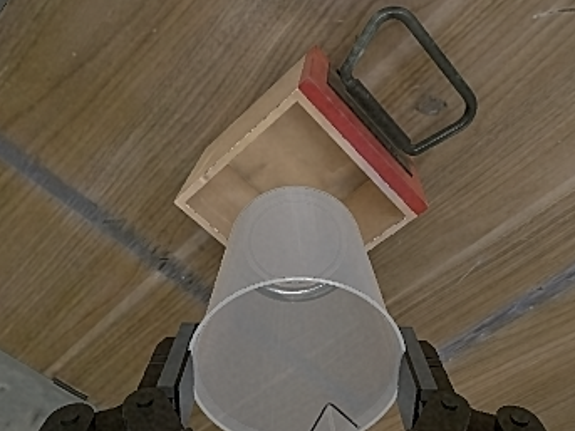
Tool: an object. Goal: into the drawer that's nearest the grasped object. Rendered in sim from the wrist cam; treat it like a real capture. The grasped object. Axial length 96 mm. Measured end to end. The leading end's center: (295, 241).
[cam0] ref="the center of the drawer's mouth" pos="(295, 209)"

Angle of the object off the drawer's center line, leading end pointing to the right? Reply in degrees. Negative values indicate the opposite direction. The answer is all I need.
-4.1
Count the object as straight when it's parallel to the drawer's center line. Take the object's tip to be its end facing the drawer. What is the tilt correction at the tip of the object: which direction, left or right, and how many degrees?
Right, 4.1°
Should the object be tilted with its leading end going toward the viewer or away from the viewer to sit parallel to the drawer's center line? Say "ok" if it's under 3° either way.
toward
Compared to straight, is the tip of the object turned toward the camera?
No
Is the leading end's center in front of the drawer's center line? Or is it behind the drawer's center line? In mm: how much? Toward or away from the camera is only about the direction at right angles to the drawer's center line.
in front, 15.8 mm
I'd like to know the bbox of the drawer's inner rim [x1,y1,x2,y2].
[183, 100, 407, 296]
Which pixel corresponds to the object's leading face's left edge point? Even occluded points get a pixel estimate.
(238, 235)
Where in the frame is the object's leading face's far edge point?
(288, 289)
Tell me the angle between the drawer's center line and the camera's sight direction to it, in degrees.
30.4°
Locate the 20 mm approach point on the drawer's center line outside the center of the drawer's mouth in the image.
(292, 226)
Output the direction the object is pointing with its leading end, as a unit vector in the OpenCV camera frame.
[-0.05, -0.40, 0.91]
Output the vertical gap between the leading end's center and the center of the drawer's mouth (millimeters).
59.7 mm
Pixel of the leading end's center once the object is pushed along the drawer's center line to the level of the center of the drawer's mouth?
(302, 189)
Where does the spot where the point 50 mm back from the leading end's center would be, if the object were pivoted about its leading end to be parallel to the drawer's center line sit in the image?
(286, 305)
